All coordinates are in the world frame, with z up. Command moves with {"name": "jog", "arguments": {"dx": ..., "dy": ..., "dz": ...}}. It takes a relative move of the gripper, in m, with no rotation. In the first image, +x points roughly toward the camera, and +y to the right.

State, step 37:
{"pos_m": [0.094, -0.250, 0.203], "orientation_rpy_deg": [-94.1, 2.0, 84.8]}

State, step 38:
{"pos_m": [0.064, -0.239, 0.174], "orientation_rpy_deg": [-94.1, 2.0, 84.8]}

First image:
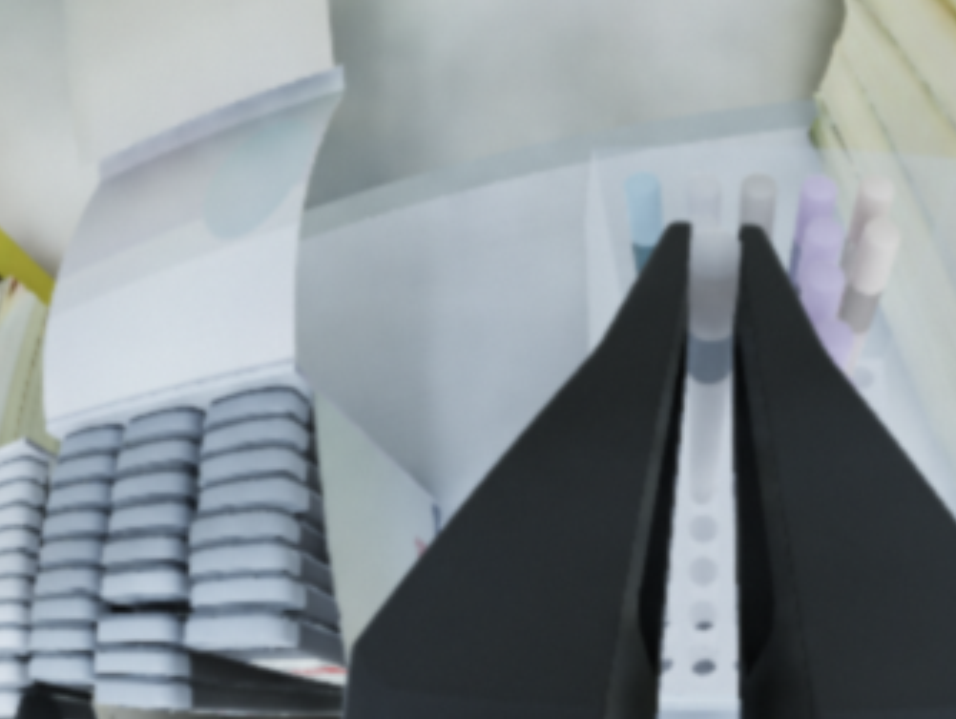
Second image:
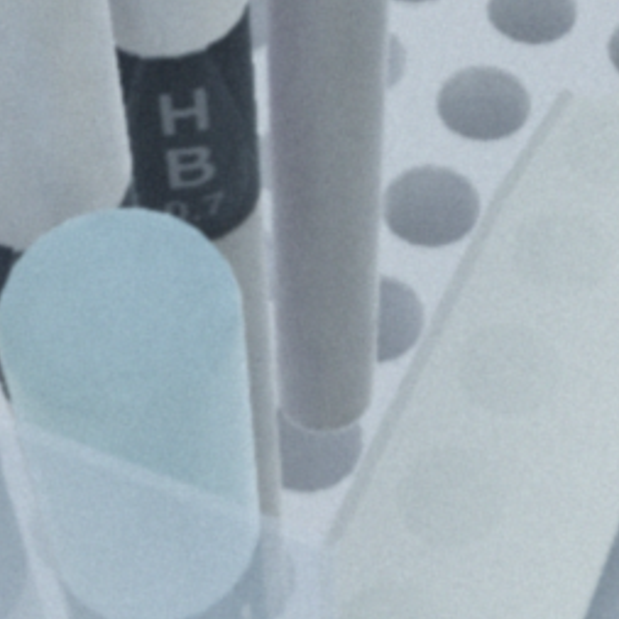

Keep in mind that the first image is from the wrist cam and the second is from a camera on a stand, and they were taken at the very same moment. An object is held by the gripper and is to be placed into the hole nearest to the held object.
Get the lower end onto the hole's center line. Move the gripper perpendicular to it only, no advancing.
{"name": "jog", "arguments": {"dx": -0.003, "dy": 0.001, "dz": 0.000}}
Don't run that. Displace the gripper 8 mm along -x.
{"name": "jog", "arguments": {"dx": -0.008, "dy": 0.000, "dz": 0.000}}
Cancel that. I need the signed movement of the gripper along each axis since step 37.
[-0.030, 0.011, -0.029]
